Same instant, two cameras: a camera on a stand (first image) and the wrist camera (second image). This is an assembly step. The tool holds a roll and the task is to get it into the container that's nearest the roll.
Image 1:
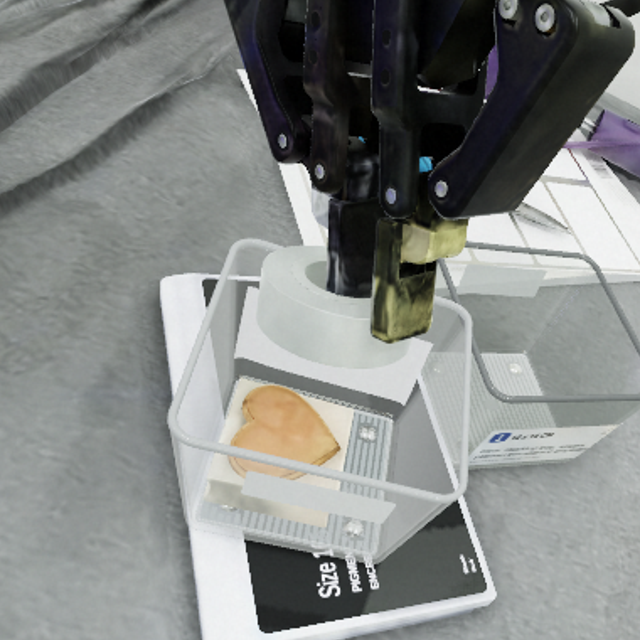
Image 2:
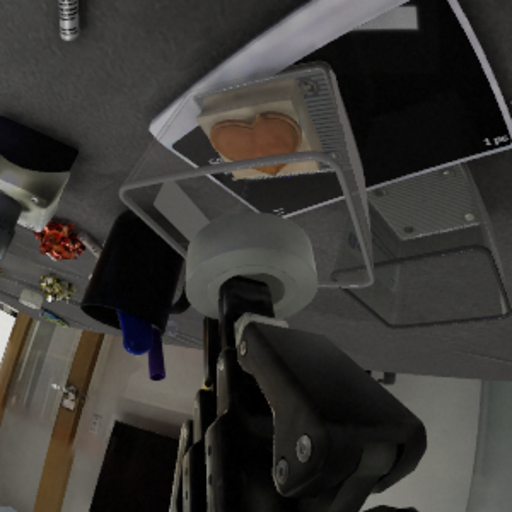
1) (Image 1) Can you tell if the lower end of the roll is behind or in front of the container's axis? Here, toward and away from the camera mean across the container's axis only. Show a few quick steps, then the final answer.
Image 1: leading end at (335, 327), container at (344, 359)
Image 2: leading end at (249, 256), container at (255, 241)
Let g be the gap along the axis, d the offset away from image 1's camera, and s the offset to the right in image 1
s ≈ -6.8 mm
In image 1 it looks 9.3 mm out along the axis: 0.68 g + 0.74 d + 0.01 s = 9.3
In image 2 it looks 6.9 mm out along the axis: 0.87 g - 0.19 d + 0.45 s = 6.9
Solving: g = 11.8 mm, d = 1.8 mm
=> Behind

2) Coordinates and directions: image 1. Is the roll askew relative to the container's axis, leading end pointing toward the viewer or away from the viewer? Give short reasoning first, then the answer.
Leading end at (335, 327)
10 mm back along its center line: (340, 302)
If it were straight, that would be at (342, 308)
The difference has a component of 5.9 px away from the viewer
At about 2.01 px/mm, that's 5.9 / 2.01 = 2.9 mm
Its rear end leans asin(2.9 / 10) = 17° that way, so its leading end points toward the viewer
=> Toward

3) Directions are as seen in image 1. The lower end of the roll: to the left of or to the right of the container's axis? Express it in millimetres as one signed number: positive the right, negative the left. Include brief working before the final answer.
Leading end at (335, 327), container at (344, 359)
Gap along the axis ≈ 11.8 mm
Pushed straight in, it lands at (327, 349)
Its miss has a component of 19.2 px to the left
Scale that way ≈ 2.81 px/mm
Offset = 19.2 / 2.81 = 6.8 mm
=> -6.8
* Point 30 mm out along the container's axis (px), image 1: (366, 302)
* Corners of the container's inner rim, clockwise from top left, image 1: (241, 236), (468, 308), (462, 499), (168, 431)
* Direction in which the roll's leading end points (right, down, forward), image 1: [-0.28, 0.80, 0.52]
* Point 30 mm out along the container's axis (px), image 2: (241, 300)
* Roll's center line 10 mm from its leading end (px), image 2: (250, 274)
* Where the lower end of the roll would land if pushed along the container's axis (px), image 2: (254, 233)

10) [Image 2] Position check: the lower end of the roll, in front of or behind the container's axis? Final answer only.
In front

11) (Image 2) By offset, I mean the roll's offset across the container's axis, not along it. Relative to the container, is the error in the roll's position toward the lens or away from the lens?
Toward the lens
